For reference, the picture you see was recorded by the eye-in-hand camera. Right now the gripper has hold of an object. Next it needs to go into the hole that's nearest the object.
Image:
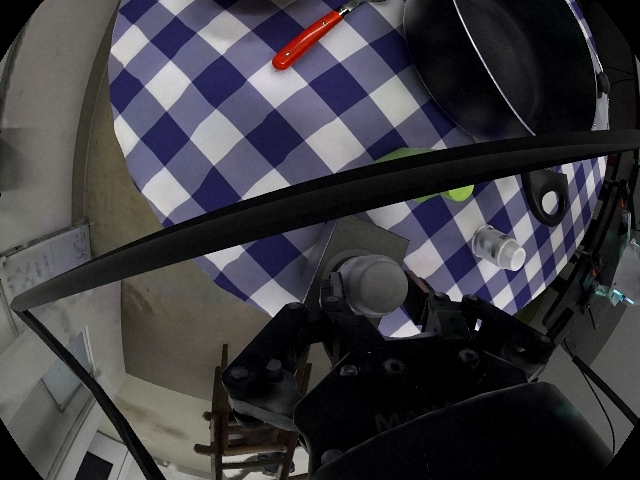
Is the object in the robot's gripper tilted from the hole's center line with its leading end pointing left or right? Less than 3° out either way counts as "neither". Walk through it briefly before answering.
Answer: Leading end at (362, 284)
50 mm back along its center line: (376, 286)
If it were straight, that would be at (383, 287)
The difference has a component of 7.0 px left
At about 1.53 px/mm, that's 7.0 / 1.53 = 4.6 mm
Its rear end leans asin(4.6 / 50) = 5° that way, so its leading end points right
Answer: right
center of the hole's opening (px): (356, 283)
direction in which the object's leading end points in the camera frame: [0.00, 0.15, 0.99]
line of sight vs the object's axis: 10°
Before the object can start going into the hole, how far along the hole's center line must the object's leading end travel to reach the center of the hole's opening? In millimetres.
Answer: Unclear when looking along the axis: about 0 to 18 mm. A look from the side would help.
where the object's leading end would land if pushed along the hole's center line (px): (358, 283)
